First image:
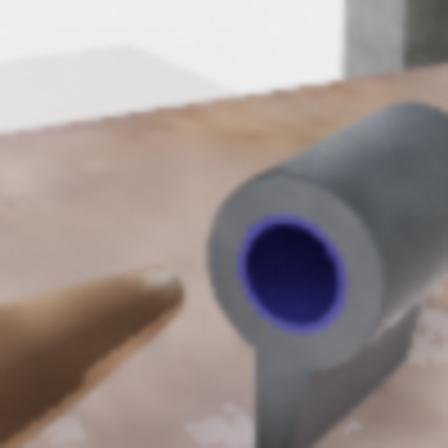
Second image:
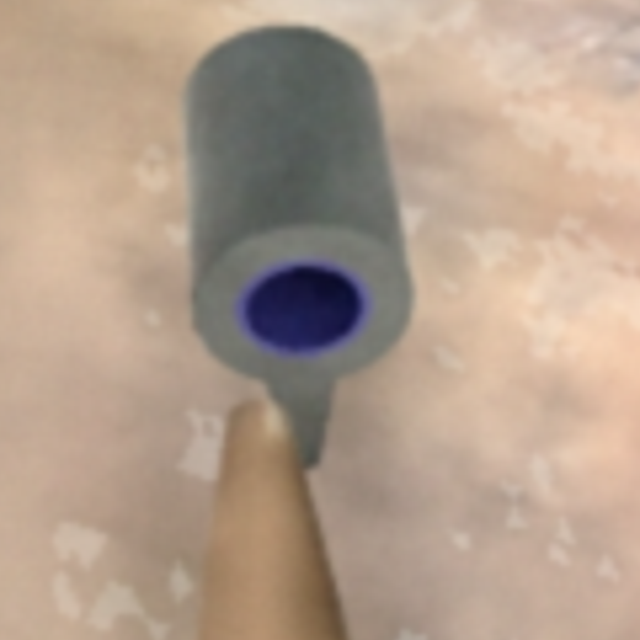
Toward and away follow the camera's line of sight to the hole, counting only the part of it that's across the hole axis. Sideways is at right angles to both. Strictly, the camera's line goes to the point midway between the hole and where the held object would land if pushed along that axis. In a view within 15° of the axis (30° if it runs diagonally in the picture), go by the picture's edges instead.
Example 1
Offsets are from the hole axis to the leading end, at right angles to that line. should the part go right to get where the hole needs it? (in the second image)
yes
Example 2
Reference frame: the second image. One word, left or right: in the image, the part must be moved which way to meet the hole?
right
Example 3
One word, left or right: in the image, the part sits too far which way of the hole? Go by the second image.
left
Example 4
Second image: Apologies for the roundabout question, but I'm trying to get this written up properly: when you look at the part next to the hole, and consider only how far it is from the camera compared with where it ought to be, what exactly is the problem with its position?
It's too close to the camera
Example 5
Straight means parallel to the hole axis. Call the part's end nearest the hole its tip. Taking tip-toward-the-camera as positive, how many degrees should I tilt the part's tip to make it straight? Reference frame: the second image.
2 degrees
